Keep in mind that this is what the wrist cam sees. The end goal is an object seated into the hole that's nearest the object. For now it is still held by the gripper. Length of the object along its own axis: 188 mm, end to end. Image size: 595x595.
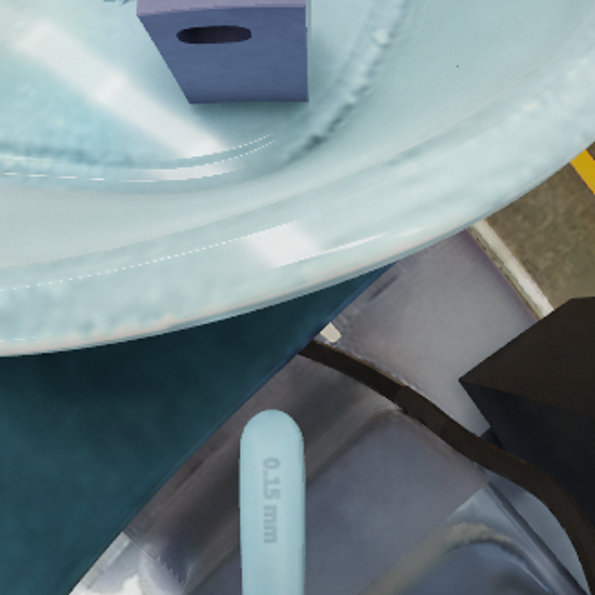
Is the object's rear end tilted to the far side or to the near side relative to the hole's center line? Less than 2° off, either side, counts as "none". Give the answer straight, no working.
near side
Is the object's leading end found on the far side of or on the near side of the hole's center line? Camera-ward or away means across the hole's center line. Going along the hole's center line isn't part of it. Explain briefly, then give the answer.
Leading end at (272, 409), hole at (214, 34)
Gap along the axis ≈ 94.7 mm
Pushed straight in, it lands at (285, 42)
Its miss has a component of 6.4 px to the far side
Scale that way ≈ 1.81 px/mm
Offset = 6.4 / 1.81 = 3.5 mm
=> far side
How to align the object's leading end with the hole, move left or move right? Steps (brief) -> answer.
Leading end at (272, 409), hole at (214, 34)
Gap along the axis ≈ 94.7 mm
Pushed straight in, it lands at (285, 42)
Its miss has a component of 71.9 px right
Scale that way ≈ 4.47 px/mm
Offset = 71.9 / 4.47 = 16.1 mm
=> left
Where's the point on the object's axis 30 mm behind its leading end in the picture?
(270, 535)
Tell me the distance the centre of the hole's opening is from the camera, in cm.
16.2 cm
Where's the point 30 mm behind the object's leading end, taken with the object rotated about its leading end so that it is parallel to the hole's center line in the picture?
(268, 529)
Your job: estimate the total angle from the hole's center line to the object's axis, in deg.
14°
